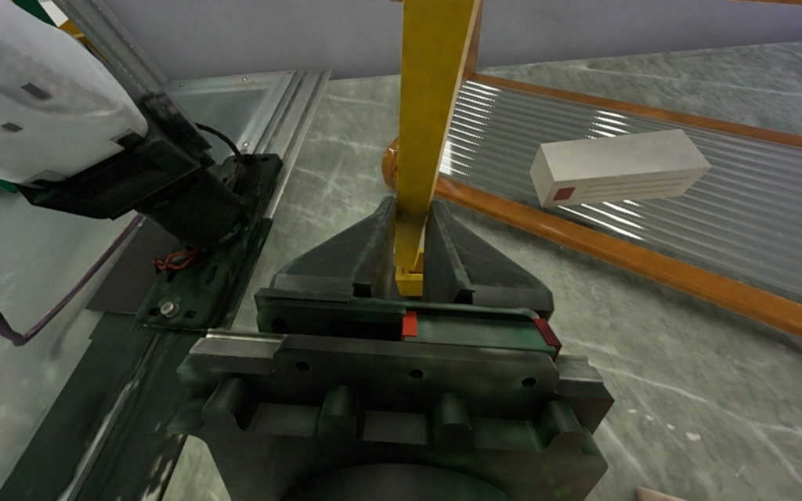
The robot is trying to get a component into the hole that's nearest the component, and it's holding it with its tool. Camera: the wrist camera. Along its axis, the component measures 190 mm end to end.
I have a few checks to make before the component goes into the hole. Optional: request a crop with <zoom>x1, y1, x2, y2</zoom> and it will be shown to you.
<zoom>360, 190, 460, 290</zoom>
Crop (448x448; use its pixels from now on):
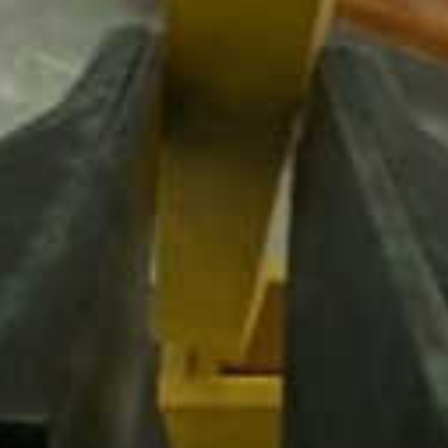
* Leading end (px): [208, 317]
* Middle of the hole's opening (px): [245, 329]
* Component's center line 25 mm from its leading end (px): [218, 249]
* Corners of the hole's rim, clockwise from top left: [195, 283], [300, 282], [298, 378], [188, 378]
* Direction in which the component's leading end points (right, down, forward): [-0.04, 0.41, 0.91]
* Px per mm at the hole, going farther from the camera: 5.6
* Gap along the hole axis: 3.7 mm
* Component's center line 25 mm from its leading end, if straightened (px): [189, 233]
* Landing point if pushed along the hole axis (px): [211, 328]

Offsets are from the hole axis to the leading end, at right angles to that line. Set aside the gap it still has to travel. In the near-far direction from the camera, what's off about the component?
It's too far from the camera.

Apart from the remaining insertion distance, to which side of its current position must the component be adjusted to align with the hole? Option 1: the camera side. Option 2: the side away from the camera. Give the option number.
1

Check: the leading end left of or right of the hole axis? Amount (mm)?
5.3 mm left

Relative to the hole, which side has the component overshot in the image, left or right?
Left

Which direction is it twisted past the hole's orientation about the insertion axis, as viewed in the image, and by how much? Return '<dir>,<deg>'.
clockwise,15

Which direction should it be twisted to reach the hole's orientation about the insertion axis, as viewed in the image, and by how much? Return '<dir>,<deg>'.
counterclockwise,15

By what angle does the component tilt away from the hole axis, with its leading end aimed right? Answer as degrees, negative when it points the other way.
-8

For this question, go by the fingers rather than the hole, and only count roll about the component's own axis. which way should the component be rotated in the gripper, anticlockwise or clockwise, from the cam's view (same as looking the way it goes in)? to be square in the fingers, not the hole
anticlockwise

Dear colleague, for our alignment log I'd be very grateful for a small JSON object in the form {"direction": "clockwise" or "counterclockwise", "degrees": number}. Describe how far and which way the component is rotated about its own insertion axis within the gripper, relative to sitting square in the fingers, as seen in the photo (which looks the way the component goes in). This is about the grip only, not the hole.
{"direction": "clockwise", "degrees": 14}

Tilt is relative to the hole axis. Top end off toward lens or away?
toward

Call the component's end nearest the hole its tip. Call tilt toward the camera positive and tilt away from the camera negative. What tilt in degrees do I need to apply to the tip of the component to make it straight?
+8°
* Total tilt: 11°
